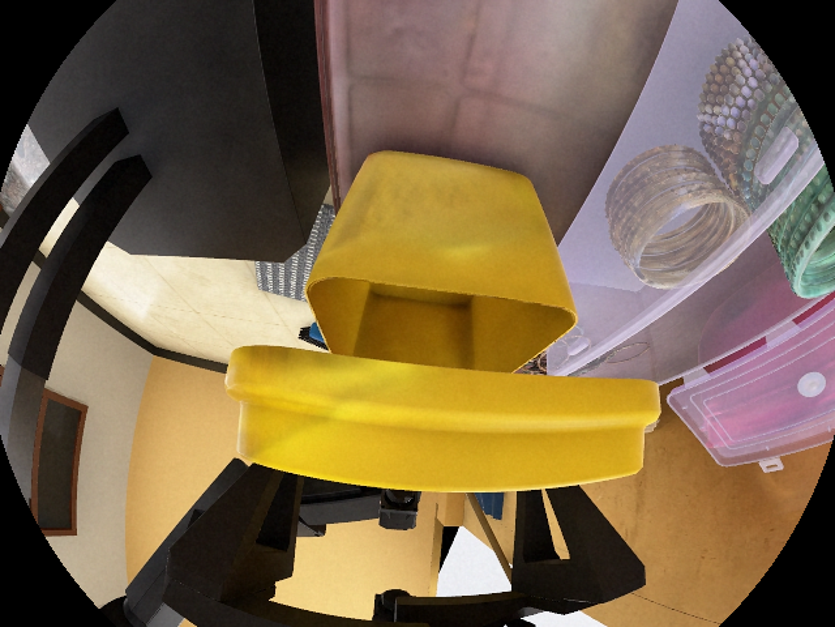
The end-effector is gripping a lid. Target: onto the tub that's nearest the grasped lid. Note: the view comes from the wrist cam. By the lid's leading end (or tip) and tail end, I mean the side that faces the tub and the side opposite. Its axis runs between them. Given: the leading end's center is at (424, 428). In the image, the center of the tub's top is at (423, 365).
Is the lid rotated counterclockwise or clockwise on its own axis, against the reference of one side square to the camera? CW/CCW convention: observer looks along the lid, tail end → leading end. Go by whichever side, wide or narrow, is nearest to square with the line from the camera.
Clockwise
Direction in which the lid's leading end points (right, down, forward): [0.08, -0.86, 0.50]
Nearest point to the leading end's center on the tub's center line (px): (418, 433)

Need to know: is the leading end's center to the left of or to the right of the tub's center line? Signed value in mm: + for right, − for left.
+2.2

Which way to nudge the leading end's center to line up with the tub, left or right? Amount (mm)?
Left, 2.2 mm
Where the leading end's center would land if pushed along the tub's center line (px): (430, 349)
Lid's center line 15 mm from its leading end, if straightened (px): (421, 471)

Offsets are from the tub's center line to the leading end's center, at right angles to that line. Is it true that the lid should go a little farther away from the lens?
Yes
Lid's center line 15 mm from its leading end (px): (421, 471)
